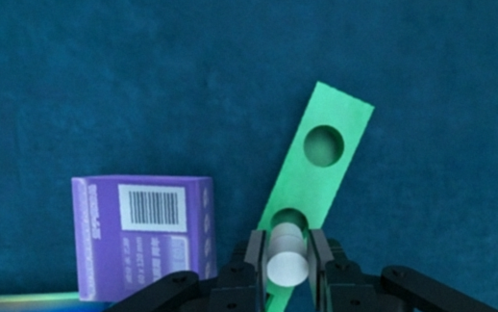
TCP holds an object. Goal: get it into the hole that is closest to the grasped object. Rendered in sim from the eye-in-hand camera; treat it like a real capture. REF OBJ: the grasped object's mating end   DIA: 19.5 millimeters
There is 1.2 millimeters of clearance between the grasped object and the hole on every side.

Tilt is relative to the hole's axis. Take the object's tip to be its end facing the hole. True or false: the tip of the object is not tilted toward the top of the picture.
False
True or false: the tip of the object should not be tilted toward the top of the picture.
True
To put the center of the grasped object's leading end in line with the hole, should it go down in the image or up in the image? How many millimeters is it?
up, 3.5 mm
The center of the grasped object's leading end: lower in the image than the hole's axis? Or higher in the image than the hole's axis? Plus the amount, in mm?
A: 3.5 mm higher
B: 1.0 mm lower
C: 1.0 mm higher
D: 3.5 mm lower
D
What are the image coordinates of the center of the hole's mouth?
[289, 227]
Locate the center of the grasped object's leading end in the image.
[286, 235]
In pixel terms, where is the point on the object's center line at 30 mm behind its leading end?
[287, 270]
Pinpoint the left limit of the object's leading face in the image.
[270, 235]
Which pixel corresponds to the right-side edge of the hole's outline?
[308, 227]
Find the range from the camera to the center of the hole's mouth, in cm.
18.1 cm
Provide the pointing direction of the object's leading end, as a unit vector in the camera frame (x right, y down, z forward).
[-0.02, -0.51, 0.86]
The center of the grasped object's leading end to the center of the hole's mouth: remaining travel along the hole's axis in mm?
Can't tell exactly from nearly end-on: roughly 0 to 14 mm. A look from the side would settle it.
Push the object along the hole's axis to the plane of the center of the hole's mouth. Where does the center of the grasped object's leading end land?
[286, 233]
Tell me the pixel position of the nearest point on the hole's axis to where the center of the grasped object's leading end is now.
[289, 229]
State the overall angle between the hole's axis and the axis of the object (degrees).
20.1°
